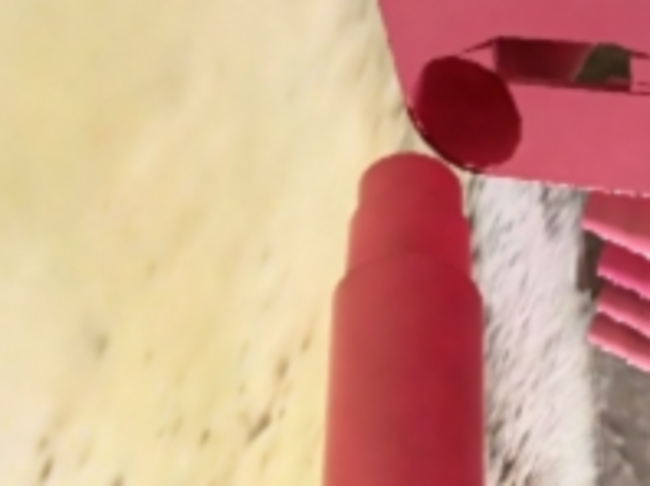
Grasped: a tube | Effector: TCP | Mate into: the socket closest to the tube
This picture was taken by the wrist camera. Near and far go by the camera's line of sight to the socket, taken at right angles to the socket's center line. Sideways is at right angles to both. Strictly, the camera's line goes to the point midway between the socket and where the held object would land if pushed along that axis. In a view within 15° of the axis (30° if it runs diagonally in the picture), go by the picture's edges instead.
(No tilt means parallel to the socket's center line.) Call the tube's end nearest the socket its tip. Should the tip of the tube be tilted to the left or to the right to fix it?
The tip should be tilted to the right.
